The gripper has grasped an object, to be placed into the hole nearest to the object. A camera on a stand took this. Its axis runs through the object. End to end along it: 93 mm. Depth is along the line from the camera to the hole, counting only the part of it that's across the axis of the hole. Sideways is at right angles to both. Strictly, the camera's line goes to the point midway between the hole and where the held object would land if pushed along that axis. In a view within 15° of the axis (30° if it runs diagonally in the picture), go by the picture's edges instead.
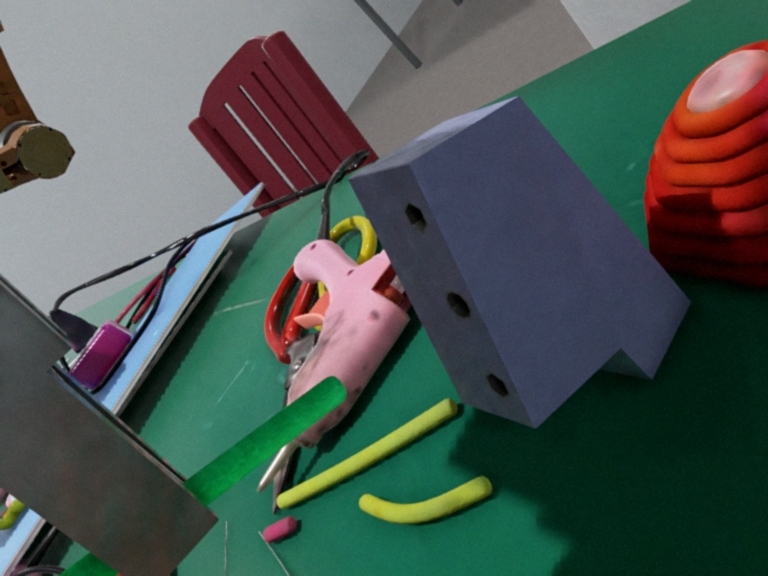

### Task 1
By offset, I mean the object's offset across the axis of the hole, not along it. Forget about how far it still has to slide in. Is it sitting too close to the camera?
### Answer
Yes
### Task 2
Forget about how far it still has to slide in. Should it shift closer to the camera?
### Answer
No
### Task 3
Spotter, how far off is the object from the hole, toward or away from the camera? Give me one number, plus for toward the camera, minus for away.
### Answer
+1.1 mm
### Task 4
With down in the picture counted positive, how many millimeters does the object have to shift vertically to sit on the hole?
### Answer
1.9 mm
